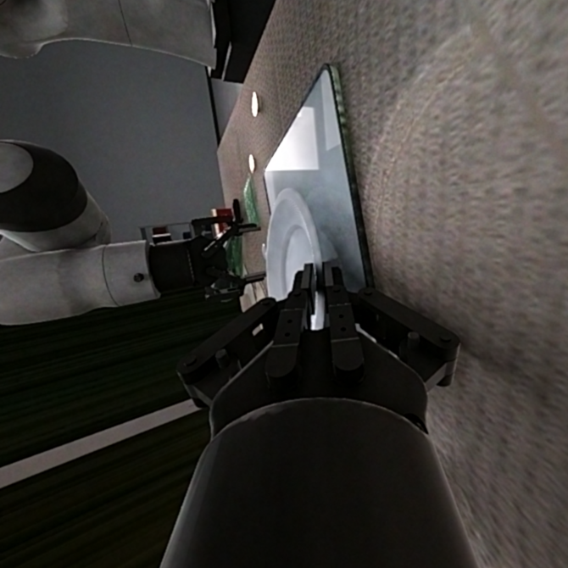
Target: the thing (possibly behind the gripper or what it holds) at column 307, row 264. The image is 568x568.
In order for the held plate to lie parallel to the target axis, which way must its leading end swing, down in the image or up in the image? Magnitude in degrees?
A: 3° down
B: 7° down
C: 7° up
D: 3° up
C

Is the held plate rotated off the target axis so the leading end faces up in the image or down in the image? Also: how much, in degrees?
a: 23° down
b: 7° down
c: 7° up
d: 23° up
b

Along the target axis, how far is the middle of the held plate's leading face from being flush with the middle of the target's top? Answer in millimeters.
14.3 mm

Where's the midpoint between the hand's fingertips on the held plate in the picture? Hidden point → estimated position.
[318, 277]

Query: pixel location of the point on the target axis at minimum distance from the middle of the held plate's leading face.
[295, 266]

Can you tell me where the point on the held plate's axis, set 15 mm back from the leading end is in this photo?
[286, 278]

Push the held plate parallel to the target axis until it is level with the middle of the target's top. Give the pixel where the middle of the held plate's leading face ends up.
[311, 275]

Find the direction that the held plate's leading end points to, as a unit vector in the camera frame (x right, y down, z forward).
[0.90, -0.04, 0.44]

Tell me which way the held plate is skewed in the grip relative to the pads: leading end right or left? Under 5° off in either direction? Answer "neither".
right

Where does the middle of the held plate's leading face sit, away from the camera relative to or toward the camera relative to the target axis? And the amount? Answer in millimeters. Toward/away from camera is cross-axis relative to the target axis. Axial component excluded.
Can't tell exactly from this view: probably between 15.0 mm toward and 2.0 mm toward. A closer look or another angle would help.

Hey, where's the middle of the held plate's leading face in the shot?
[299, 277]

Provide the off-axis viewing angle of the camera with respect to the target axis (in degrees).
68°
